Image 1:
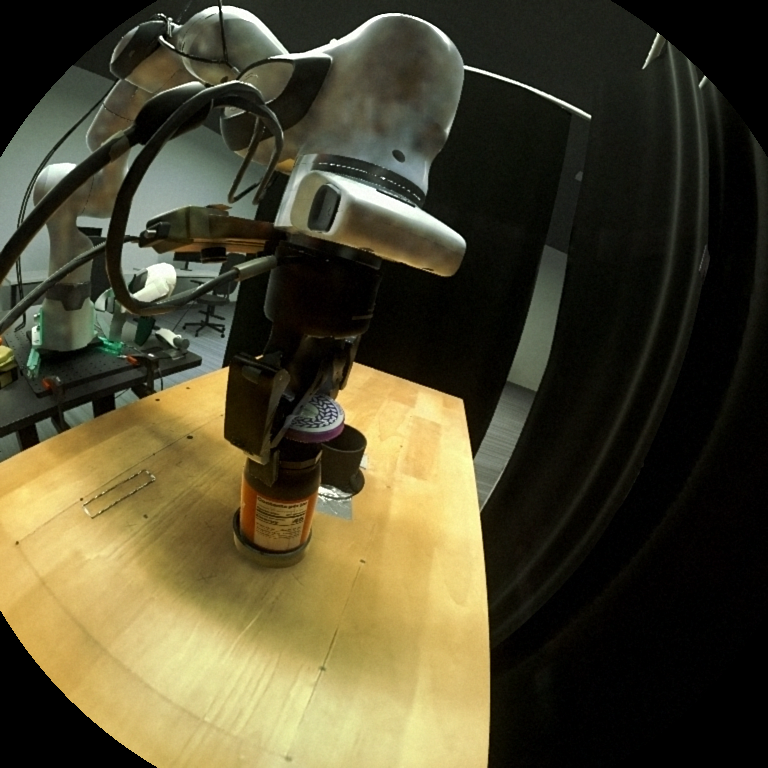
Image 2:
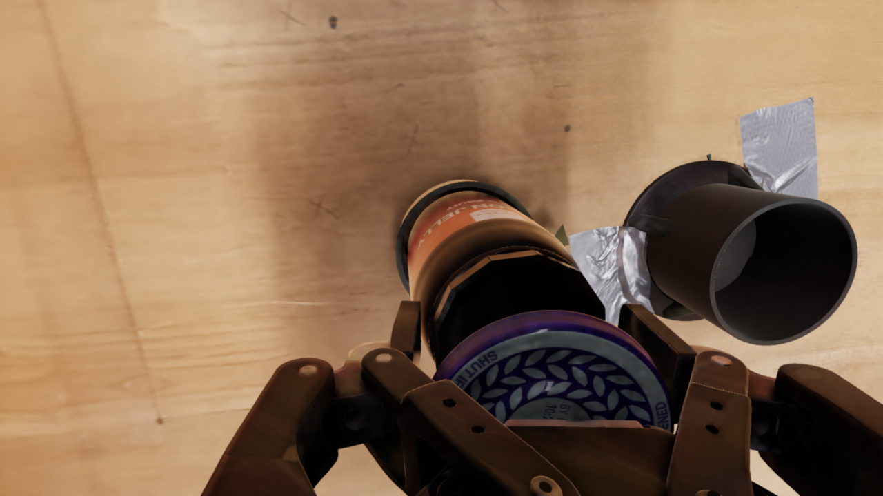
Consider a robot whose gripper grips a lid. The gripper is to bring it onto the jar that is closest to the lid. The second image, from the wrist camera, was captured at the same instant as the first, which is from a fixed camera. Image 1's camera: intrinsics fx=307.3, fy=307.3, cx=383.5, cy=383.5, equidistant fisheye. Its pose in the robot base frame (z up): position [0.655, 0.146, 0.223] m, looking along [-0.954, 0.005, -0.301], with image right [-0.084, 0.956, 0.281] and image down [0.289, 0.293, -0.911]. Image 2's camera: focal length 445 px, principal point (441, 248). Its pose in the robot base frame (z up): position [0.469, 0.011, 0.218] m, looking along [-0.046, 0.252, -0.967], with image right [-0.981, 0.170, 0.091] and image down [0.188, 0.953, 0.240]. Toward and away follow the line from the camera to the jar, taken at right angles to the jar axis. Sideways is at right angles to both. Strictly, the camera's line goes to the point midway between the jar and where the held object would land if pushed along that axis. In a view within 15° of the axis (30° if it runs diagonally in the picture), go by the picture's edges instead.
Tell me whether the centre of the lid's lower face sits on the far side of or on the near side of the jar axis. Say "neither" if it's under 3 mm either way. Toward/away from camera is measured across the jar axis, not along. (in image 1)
near side

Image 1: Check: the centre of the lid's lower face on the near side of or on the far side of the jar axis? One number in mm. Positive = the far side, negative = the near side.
-5.4

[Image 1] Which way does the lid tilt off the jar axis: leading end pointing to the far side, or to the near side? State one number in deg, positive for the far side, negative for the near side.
5.8

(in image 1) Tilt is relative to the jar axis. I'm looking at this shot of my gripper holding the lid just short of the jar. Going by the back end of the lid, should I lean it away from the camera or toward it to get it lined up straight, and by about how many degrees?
Away from the camera, 5.8°

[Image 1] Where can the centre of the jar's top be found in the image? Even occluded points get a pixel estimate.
(287, 440)

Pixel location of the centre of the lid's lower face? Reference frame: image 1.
(302, 415)

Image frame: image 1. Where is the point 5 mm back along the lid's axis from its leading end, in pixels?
(303, 410)

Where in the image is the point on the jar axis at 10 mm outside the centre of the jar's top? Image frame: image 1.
(289, 430)

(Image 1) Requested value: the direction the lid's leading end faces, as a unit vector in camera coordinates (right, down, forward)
[-0.30, 0.87, 0.39]

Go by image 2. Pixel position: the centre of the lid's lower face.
(542, 419)

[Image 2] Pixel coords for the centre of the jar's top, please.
(521, 341)

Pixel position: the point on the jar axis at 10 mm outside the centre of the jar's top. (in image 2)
(530, 355)

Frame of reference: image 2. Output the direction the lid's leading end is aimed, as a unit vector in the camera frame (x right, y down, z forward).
[0.00, -0.28, 0.96]

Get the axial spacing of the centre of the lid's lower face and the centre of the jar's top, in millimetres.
28.6

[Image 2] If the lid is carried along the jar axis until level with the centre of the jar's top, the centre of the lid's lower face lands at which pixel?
(516, 368)

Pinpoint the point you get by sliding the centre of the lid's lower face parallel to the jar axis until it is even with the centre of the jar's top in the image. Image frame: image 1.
(296, 445)
